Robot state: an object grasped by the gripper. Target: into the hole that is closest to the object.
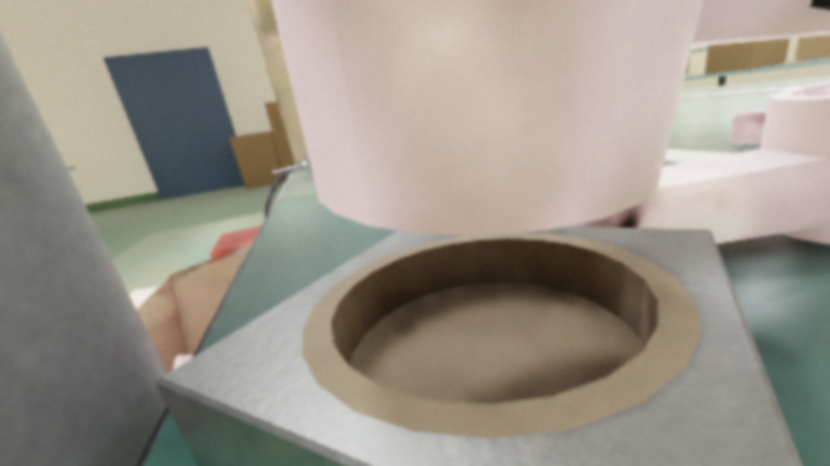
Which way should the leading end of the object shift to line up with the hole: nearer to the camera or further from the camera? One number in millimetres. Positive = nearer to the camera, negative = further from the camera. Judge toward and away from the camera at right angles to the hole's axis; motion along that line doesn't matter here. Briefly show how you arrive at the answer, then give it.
Leading end at [477, 168], hole at [482, 291]
Gap along the axis ≈ 26.2 mm
Pushed straight in, it lands at [488, 290]
Its miss has a component of 0.6 px further from the camera
Scale that way ≈ 2.16 px/mm
Offset = 0.6 / 2.16 = 0.3 mm
=> 0.3
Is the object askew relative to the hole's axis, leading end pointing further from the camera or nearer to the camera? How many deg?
6 deg further
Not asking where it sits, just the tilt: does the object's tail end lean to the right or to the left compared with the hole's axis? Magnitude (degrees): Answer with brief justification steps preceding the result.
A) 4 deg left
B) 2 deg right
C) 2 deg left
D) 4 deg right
Leading end at [477, 168]
20 mm back along its center line: [476, 48]
If it were straight, that would be at [467, 50]
The difference has a component of 9.0 px to the right
At about 6.05 px/mm, that's 9.0 / 6.05 = 1.5 mm
Its tail end leans asin(1.5 / 20) = 4° that way, so its leading end points to the left
=> D
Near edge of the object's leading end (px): [483, 235]
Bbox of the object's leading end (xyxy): [316, 136, 657, 235]
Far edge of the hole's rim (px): [478, 240]
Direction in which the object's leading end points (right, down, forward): [0.07, 0.88, 0.47]
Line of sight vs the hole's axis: 62 deg
